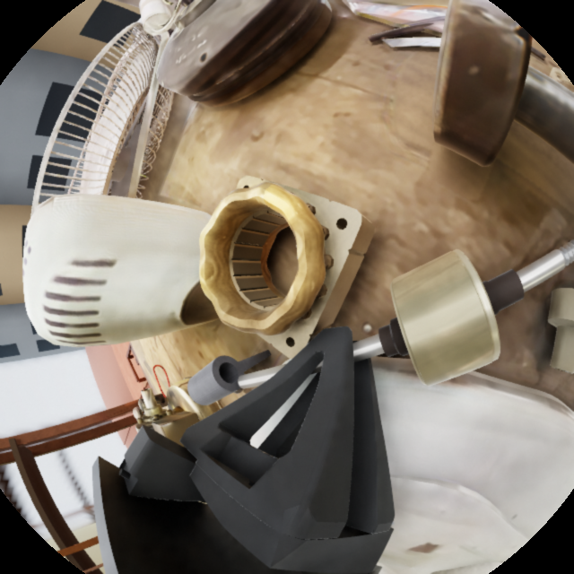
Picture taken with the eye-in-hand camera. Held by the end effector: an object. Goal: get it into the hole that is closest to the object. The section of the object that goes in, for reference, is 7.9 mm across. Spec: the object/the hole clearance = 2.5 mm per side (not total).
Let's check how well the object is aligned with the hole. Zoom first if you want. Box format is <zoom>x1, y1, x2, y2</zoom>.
<zoom>190, 350, 290, 450</zoom>
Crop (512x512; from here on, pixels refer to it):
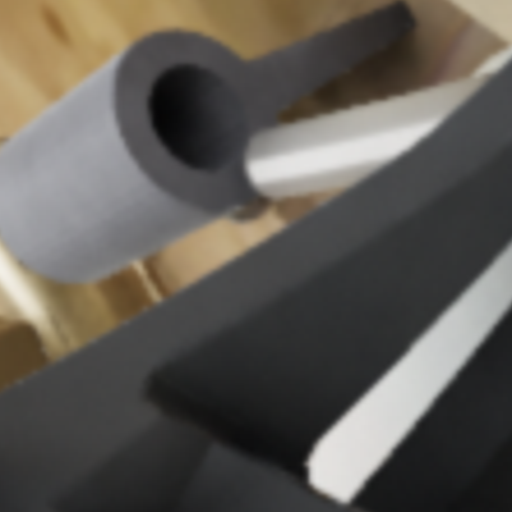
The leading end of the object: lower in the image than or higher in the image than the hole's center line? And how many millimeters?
lower, 8.5 mm
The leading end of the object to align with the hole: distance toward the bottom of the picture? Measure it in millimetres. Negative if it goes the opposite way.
-8.5
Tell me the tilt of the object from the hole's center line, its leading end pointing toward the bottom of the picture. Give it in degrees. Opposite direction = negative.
-11
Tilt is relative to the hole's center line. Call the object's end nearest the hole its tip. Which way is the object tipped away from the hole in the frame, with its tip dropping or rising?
rising
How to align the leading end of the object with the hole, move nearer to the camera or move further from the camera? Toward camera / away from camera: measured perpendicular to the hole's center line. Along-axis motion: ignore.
nearer
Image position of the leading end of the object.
[266, 165]
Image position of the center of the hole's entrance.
[199, 117]
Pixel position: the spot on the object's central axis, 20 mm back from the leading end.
[393, 137]
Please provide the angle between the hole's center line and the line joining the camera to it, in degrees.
39°
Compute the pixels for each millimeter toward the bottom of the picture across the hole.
8.9
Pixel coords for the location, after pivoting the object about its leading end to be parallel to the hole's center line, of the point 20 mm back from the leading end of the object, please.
[375, 103]
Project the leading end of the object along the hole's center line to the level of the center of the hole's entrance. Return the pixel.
[259, 169]
